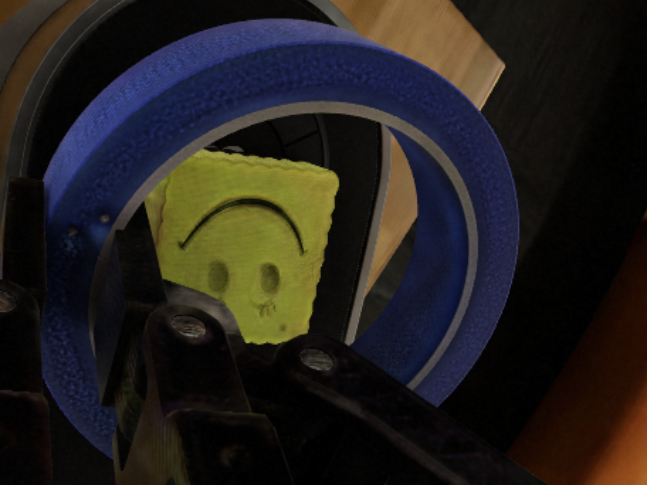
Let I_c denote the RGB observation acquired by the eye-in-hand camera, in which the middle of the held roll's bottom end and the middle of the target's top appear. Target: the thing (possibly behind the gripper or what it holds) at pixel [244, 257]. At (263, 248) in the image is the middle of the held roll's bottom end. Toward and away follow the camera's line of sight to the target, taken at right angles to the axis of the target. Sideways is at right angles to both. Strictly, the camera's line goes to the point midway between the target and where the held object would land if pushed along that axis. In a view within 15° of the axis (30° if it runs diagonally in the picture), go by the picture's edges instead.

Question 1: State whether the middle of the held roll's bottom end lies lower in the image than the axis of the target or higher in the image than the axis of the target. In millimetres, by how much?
Higher, 4.1 mm
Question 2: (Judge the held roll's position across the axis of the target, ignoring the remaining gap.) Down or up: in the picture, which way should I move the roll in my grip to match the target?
down
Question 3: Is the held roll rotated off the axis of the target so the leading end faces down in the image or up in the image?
Up
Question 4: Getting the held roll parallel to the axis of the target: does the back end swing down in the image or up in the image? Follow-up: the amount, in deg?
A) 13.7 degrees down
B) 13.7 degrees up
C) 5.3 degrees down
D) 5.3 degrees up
B
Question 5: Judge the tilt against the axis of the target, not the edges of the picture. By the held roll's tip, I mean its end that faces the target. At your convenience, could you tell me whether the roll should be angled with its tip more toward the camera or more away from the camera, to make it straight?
Toward
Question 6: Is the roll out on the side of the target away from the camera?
No
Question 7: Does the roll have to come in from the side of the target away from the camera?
No
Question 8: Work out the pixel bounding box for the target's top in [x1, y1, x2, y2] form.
[135, 150, 343, 345]
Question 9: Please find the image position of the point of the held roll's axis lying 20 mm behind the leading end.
(290, 292)
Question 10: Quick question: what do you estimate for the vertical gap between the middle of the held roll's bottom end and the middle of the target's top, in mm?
24.5 mm
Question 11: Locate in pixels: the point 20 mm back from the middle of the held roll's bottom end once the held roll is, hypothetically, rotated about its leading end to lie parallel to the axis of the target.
(309, 275)
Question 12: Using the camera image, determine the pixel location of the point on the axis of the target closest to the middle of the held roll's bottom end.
(291, 287)
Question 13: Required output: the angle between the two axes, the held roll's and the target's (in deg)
14.3 degrees
